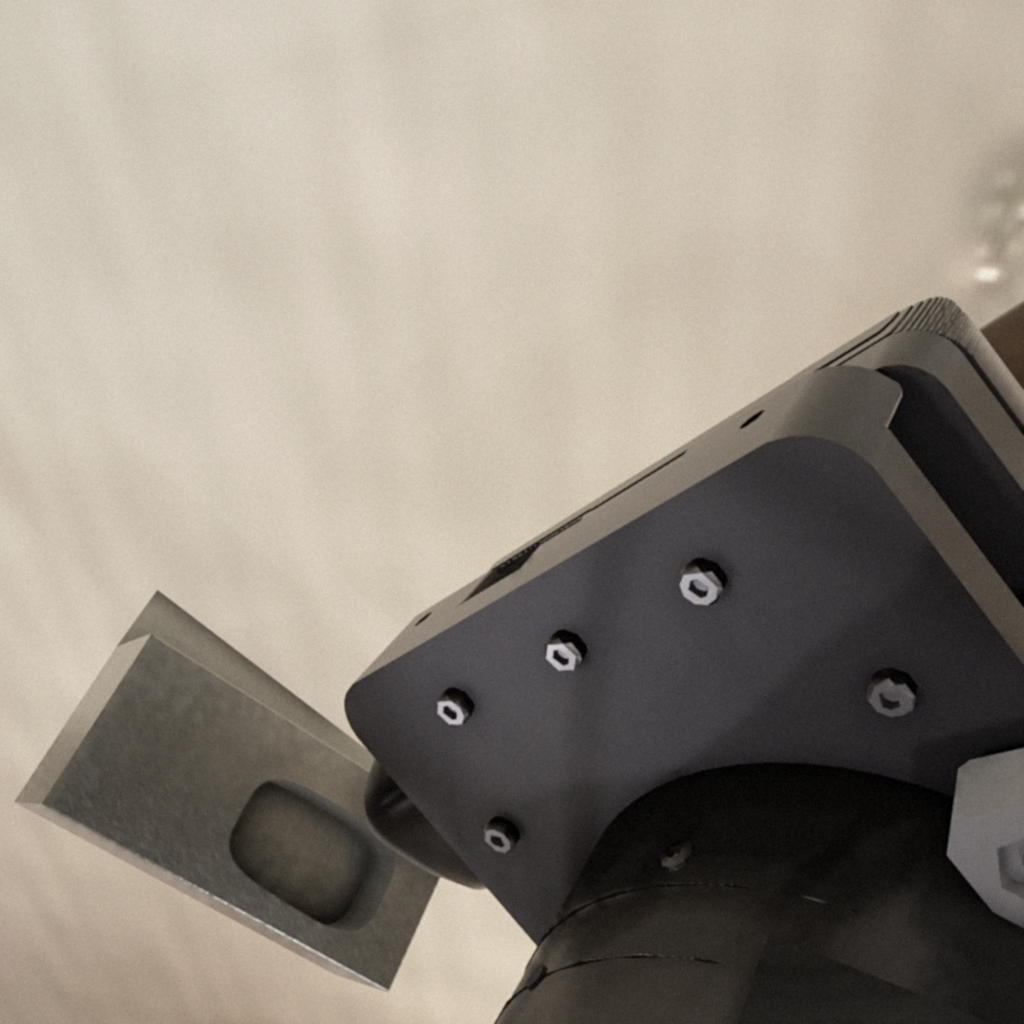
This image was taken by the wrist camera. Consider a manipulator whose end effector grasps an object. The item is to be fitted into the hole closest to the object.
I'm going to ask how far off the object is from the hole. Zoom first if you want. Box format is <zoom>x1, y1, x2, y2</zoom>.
<zoom>60, 474, 610, 1024</zoom>
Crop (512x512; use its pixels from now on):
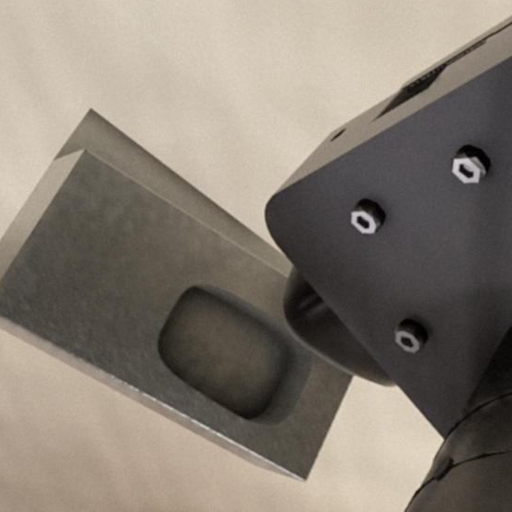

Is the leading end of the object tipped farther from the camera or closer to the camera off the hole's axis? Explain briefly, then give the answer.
Leading end at [326, 333]
10 mm back along its center line: [351, 319]
If it were straight, that would be at [346, 334]
The difference has a component of 4.9 px farther from the camera
At about 3.58 px/mm, that's 4.9 / 3.58 = 1.4 mm
Its rear end leans asin(1.4 / 10) = 8° that way, so its leading end points closer to the camera
So: closer

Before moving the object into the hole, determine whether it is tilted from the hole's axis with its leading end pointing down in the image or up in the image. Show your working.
Leading end at [326, 333]
10 mm back along its center line: [351, 319]
If it were straight, that would be at [346, 334]
The difference has a component of 15.7 px up in the image
At about 4.28 px/mm, that's 15.7 / 4.28 = 3.7 mm
Its rear end leans asin(3.7 / 10) = 22° that way, so its leading end points down in the image
So: down

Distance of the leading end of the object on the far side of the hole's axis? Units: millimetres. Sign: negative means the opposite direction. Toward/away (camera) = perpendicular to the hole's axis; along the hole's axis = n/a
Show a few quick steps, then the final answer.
Leading end at [326, 333], hole at [237, 353]
Gap along the axis ≈ 13.7 mm
Pushed straight in, it lands at [301, 331]
Its miss has a component of 60.8 px farther from the camera
Scale that way ≈ 3.55 px/mm
Offset = 60.8 / 3.55 = 17.1 mm
So: +17.1

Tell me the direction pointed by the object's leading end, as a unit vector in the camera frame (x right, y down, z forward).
[-0.66, 0.50, 0.57]

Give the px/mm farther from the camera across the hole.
3.7
